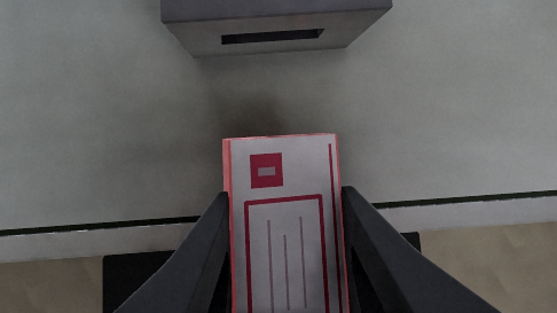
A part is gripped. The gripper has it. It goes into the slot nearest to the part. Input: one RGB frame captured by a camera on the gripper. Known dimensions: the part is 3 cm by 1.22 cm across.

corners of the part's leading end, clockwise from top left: (222, 138), (321, 133), (337, 133), (227, 140)

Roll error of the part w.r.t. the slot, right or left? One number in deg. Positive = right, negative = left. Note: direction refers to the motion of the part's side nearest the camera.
11

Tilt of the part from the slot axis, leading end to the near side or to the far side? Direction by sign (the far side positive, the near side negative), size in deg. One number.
-1
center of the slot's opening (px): (271, 36)

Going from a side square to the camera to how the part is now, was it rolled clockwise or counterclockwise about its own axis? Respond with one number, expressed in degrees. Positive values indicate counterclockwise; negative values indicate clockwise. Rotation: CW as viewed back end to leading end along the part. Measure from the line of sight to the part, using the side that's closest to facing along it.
-15
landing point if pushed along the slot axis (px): (270, 32)
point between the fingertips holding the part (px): (286, 206)

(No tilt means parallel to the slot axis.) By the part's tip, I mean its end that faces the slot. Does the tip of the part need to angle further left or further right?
Further left
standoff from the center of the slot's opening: 0.0298 m

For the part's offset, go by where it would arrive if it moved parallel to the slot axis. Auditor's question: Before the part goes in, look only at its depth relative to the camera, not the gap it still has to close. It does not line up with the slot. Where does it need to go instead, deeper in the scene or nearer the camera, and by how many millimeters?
Deeper in the scene, 6.2 mm

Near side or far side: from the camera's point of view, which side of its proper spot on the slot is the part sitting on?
Near side
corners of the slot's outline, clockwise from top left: (218, 35), (325, 28), (318, 38), (221, 44)
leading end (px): (278, 136)
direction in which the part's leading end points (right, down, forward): [-0.05, -0.99, 0.14]

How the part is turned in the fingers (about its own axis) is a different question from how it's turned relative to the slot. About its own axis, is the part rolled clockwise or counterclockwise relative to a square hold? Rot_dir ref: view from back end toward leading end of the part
clockwise
